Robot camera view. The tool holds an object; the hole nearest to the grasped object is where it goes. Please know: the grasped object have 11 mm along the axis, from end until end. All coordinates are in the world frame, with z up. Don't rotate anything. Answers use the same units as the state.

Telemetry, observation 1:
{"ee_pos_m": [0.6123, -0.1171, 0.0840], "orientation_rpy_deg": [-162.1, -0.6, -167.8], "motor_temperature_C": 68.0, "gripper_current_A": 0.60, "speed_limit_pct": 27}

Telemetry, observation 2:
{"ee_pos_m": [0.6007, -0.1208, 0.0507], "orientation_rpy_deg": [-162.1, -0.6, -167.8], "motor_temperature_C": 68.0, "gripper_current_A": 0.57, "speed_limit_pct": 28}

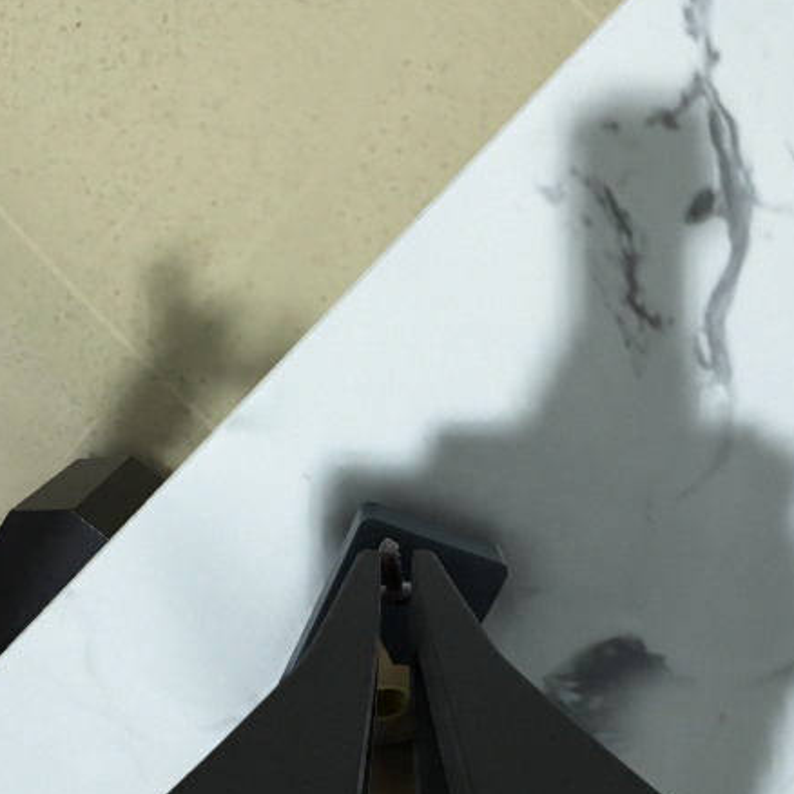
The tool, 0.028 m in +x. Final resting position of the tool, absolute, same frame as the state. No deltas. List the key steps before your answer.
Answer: Now at [0.6007, -0.1208, 0.0507]
Move by [0.0280, 0.0000, 0.0000]
x: 0.6007 + 0.0280 = 0.6287
y: -0.1208 + 0.0000 = -0.1208
z: 0.0507 + 0.0000 = 0.0507
Final answer: [0.6287, -0.1208, 0.0507]
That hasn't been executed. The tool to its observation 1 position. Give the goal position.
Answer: [0.6123, -0.1171, 0.0840]
